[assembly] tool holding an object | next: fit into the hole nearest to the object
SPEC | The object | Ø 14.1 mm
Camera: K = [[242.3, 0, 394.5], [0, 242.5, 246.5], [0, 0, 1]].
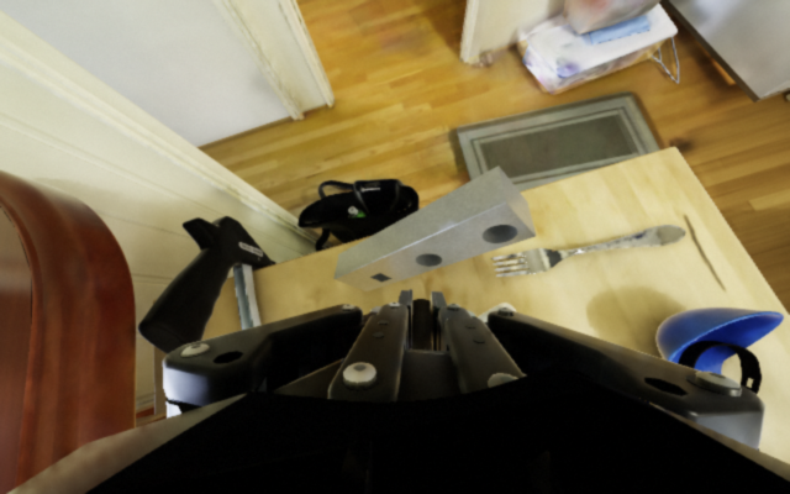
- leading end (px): (421, 303)
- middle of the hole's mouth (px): (428, 260)
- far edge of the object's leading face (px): (421, 309)
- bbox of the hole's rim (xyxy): [415, 253, 442, 266]
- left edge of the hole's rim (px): (415, 260)
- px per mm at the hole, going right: 1.5
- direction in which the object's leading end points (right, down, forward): [0.08, -0.73, 0.68]
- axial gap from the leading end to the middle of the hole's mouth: 3.16 cm
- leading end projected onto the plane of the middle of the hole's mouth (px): (422, 258)
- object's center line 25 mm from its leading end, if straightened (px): (420, 346)
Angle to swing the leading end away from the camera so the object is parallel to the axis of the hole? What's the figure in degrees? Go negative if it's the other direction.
-12
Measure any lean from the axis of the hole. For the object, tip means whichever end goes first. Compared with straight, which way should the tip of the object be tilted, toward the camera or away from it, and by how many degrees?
Toward the camera, 12°
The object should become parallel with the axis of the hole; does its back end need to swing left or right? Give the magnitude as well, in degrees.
left, 1°
